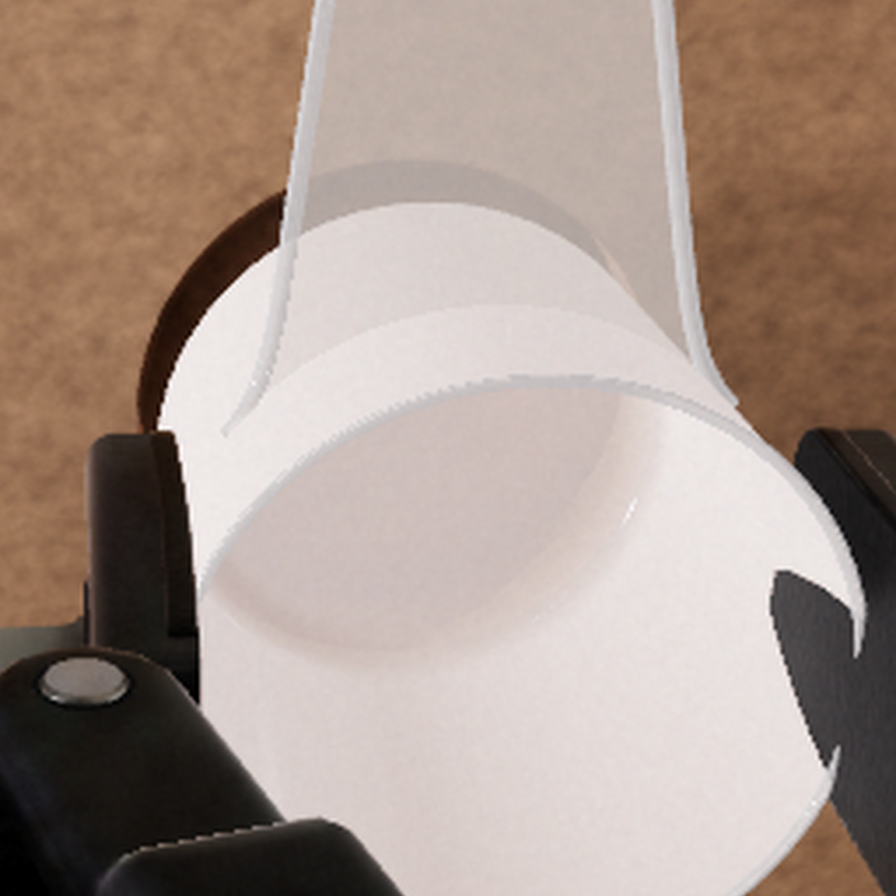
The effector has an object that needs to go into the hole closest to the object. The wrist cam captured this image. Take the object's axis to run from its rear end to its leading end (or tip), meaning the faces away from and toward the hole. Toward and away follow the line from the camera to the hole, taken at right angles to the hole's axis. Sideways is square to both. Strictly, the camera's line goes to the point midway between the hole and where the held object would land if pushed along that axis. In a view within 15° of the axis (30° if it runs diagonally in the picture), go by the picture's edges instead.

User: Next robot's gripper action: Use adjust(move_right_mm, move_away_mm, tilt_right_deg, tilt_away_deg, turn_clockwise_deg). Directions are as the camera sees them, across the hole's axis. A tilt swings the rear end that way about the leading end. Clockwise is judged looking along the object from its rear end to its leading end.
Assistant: adjust(-0.3, -0.1, -1, -4, 0)
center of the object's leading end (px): (405, 437)
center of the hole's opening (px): (393, 416)
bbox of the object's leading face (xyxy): [162, 200, 651, 652]
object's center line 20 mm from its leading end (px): (444, 532)
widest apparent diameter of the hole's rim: 525 px
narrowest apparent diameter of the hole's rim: 483 px
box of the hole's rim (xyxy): [137, 160, 655, 649]
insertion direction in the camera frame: [0.05, -0.39, 0.92]
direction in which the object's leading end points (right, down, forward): [0.01, -0.45, 0.89]
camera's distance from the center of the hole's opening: 20.5 cm
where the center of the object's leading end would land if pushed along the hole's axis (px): (397, 416)
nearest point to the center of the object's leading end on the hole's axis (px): (401, 437)
